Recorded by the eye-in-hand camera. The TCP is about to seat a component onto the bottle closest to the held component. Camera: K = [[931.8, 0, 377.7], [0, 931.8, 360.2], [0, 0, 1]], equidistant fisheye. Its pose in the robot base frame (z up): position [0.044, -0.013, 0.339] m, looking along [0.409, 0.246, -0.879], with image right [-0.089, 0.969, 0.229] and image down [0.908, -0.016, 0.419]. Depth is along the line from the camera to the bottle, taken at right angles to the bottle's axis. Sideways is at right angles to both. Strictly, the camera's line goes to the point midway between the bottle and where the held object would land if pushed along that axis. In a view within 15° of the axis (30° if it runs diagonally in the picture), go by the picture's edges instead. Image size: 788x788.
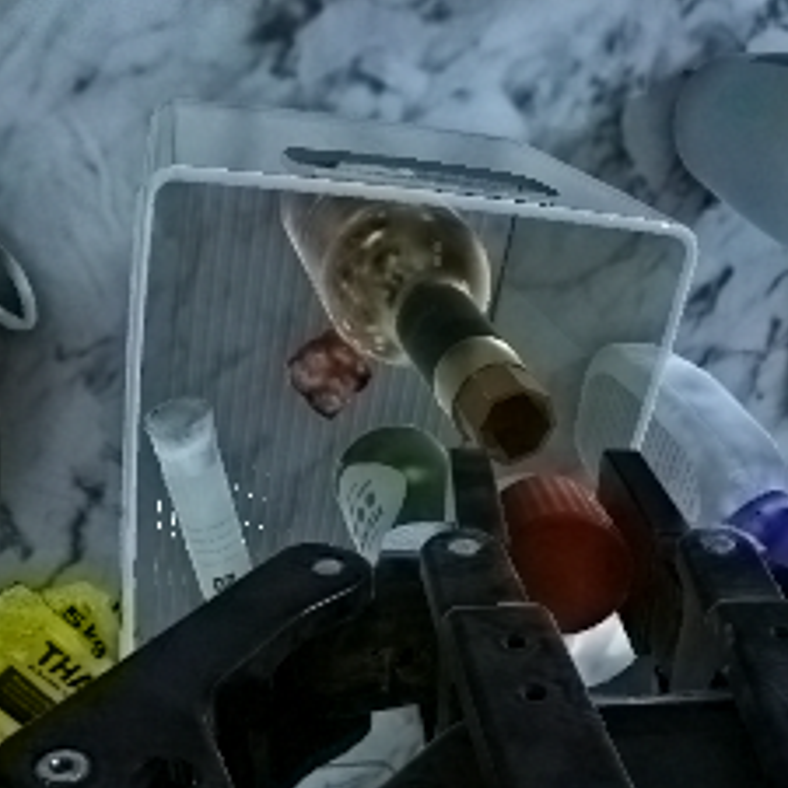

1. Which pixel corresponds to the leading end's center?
(543, 532)

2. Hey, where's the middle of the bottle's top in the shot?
(515, 427)

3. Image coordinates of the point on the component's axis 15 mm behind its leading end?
(558, 570)

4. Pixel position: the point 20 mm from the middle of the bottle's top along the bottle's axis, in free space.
(552, 477)

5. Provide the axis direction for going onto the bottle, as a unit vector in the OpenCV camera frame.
[-0.23, -0.42, 0.88]

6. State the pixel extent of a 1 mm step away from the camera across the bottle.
3.9

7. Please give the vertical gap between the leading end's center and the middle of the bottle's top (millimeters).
32.1 mm

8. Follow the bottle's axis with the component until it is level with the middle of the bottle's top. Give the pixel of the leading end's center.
(485, 444)

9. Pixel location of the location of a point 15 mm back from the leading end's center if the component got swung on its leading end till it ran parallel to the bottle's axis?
(575, 582)

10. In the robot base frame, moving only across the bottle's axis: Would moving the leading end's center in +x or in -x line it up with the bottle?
-x

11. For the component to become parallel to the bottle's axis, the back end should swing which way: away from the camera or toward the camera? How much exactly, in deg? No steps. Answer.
Away, 16.2 degrees

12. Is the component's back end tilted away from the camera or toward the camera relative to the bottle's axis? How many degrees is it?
Toward, 16.2 degrees

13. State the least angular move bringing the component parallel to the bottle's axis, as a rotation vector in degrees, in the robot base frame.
[-13, 10, 0]

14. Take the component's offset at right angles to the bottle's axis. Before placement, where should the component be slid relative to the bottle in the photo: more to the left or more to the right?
It should be slid more to the right.

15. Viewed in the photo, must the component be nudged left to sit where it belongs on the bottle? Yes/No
No

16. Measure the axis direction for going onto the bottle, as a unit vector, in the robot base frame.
[0.00, 0.00, -1.00]

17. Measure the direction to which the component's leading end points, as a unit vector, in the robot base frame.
[0.17, 0.23, -0.96]

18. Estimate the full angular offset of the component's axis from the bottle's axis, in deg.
16.7 degrees
